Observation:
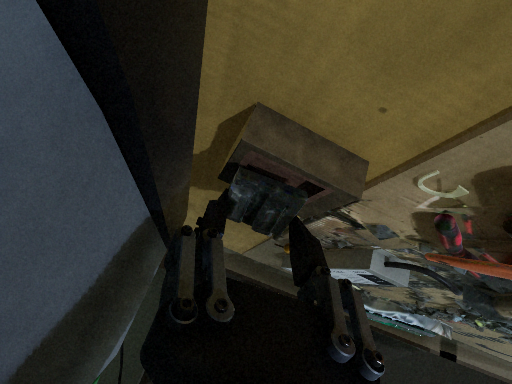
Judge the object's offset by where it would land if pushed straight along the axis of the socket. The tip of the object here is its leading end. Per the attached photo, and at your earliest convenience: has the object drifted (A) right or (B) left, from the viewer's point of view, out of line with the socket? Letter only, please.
B
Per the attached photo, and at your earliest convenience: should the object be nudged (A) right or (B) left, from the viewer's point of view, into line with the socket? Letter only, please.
A
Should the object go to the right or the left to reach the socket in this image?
The right
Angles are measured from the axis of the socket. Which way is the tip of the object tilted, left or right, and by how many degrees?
Left, 11 degrees
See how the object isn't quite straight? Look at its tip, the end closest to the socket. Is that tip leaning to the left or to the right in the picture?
Left
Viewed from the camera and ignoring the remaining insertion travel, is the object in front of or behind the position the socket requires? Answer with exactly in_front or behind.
behind
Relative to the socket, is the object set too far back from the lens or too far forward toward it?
Too far back from the lens, 7.6 mm.
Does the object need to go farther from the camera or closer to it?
Closer to the camera, by 7.6 mm.
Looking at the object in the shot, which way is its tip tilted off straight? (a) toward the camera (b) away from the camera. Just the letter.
b
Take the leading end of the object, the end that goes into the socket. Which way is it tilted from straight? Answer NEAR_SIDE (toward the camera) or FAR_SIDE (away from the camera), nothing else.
FAR_SIDE
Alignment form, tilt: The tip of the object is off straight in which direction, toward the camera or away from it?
The tip is off straight by 30° away from the camera.
